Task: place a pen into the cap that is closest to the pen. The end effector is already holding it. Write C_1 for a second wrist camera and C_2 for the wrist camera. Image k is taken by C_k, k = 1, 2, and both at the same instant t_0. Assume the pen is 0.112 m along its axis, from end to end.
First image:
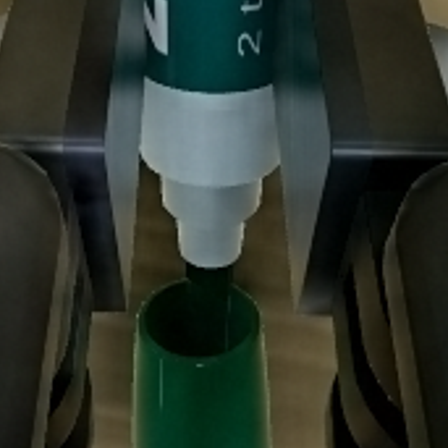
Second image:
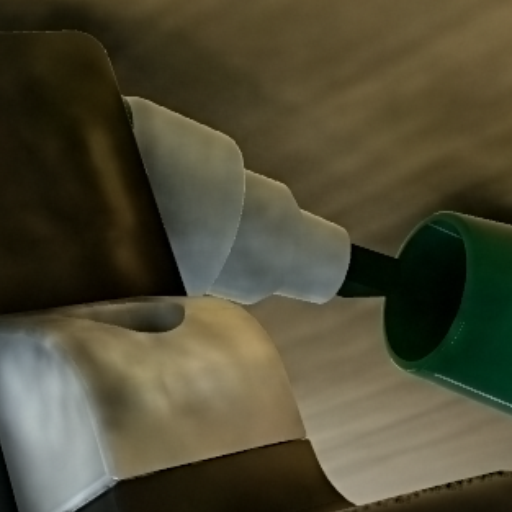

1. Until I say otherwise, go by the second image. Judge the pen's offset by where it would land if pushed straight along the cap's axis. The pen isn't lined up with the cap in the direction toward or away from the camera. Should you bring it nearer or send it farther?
Farther

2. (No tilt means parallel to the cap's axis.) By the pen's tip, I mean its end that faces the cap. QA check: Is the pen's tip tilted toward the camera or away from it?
The tip is tilted 1.7° away from the camera.

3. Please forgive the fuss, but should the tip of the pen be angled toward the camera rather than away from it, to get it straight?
Yes

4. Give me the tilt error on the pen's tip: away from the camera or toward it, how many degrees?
Away from the camera, 1.7°
